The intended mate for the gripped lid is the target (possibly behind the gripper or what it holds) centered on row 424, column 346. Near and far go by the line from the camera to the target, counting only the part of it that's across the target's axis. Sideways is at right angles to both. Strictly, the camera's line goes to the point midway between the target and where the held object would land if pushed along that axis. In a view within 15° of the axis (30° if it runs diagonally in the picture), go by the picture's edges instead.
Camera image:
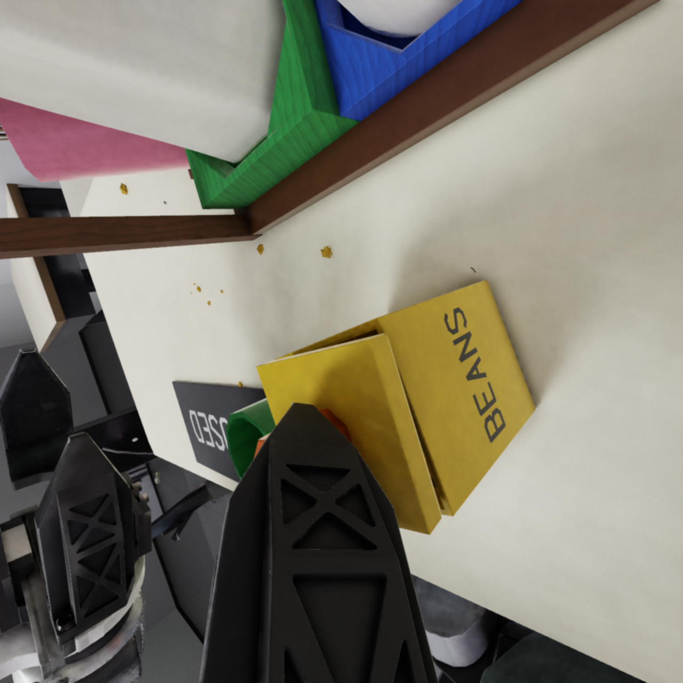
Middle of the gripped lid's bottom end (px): [348, 425]
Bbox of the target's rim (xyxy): [278, 327, 443, 508]
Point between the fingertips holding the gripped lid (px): [300, 433]
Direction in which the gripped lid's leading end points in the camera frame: [0.65, -0.25, 0.72]
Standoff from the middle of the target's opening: 3.7 mm
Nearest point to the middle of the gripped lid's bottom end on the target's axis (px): [338, 429]
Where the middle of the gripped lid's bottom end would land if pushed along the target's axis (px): [356, 419]

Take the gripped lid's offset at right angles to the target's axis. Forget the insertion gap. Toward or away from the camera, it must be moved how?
Away from the camera

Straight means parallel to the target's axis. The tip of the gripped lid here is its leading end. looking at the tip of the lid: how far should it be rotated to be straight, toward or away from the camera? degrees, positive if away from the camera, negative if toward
-3°

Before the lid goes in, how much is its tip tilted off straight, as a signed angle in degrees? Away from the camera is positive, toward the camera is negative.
+3°

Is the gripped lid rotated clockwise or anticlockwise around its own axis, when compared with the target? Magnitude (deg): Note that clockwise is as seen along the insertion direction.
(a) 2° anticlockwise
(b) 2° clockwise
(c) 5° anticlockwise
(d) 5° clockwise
d

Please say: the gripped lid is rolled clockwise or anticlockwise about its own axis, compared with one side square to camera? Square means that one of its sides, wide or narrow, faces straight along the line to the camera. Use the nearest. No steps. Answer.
Clockwise
